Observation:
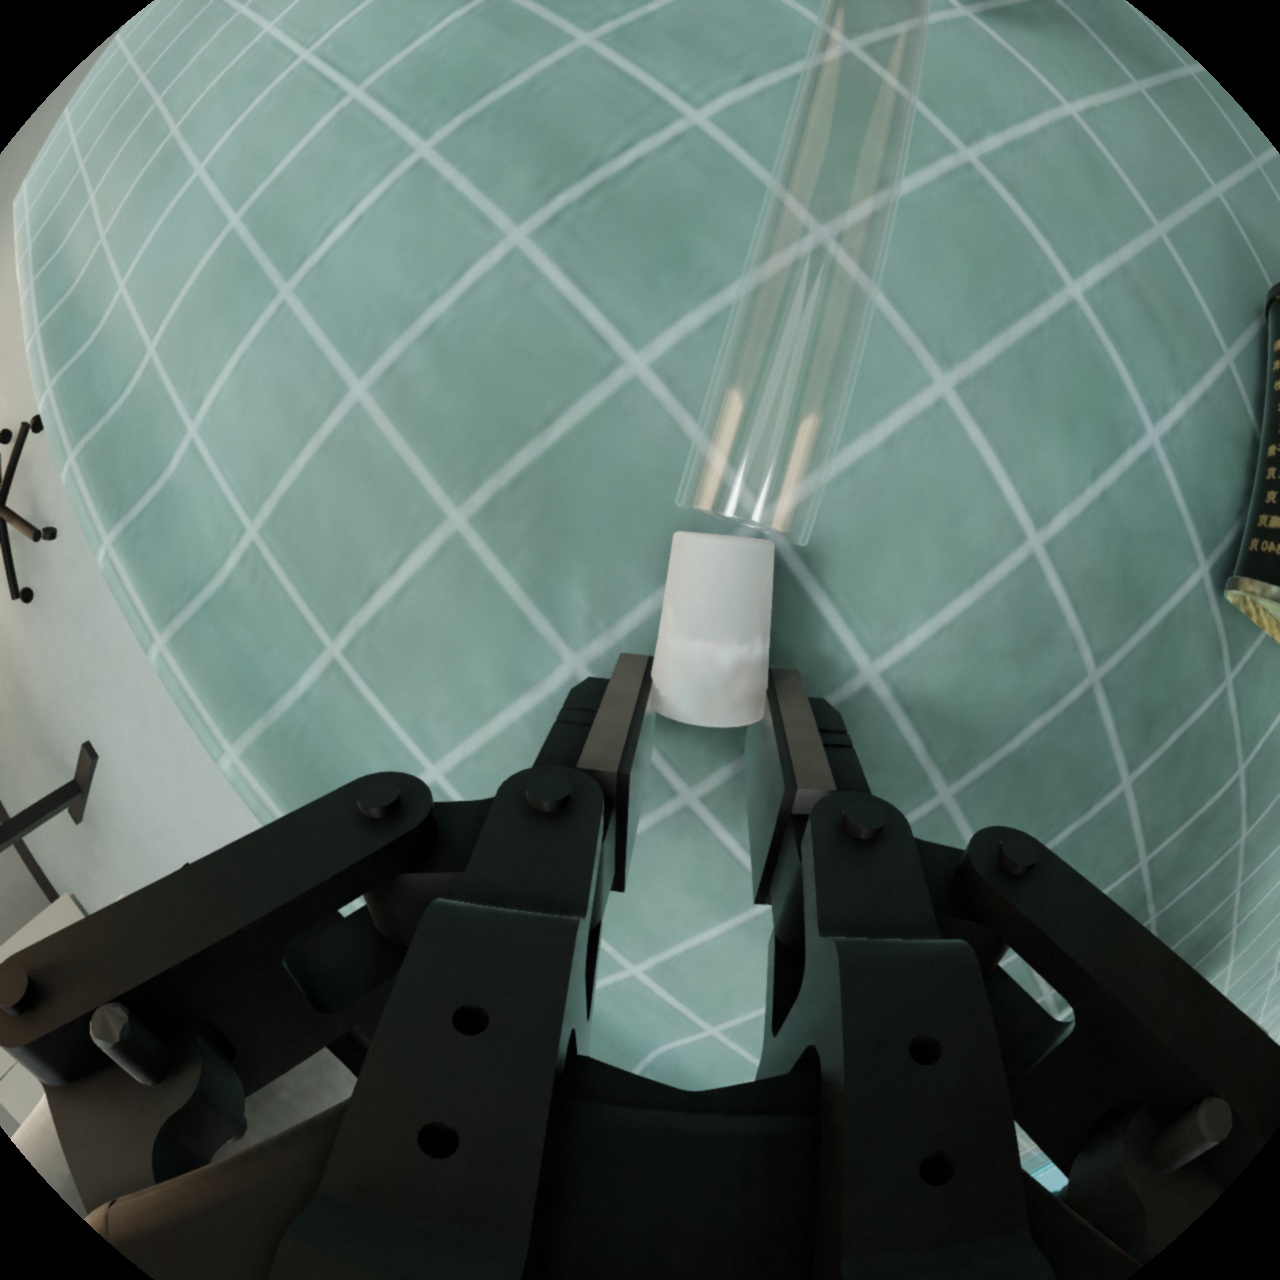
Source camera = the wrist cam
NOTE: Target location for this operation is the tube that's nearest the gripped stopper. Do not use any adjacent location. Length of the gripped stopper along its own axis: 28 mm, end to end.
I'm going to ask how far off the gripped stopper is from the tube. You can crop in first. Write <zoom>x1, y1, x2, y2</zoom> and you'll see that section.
<zoom>580, 450, 880, 750</zoom>
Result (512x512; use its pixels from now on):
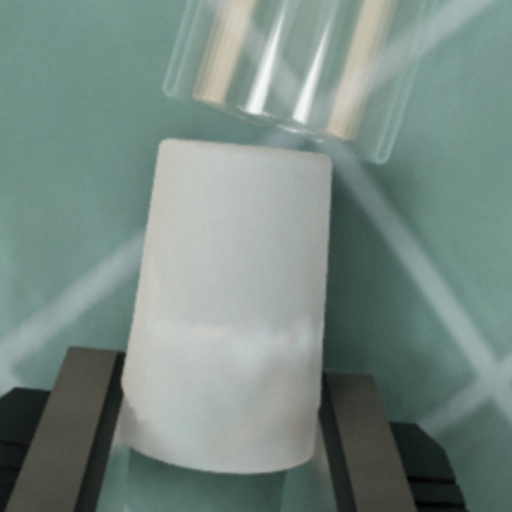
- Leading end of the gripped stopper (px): [246, 146]
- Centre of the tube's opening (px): [274, 125]
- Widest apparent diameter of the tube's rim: 215 px
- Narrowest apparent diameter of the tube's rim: 9 px
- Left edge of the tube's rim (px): [171, 94]
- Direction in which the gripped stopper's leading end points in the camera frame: [0.08, -0.97, -0.21]
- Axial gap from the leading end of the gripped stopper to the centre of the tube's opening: 2.8 mm
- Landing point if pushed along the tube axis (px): [255, 116]
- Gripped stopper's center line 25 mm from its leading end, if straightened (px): [168, 393]
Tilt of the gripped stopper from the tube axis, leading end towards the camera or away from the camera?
Away
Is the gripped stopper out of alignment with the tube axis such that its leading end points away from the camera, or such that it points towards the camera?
Away
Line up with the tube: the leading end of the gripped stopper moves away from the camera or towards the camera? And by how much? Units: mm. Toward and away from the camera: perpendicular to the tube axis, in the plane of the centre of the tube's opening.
Unclear from this view: somewhere between 11.0 mm towards and 4.0 mm away. A closer look or another angle would help.
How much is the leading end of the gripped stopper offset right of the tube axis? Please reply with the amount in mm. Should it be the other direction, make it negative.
-1.8
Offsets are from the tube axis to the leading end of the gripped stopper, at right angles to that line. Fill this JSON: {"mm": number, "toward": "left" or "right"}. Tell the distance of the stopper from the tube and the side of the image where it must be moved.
{"mm": 1.8, "toward": "right"}
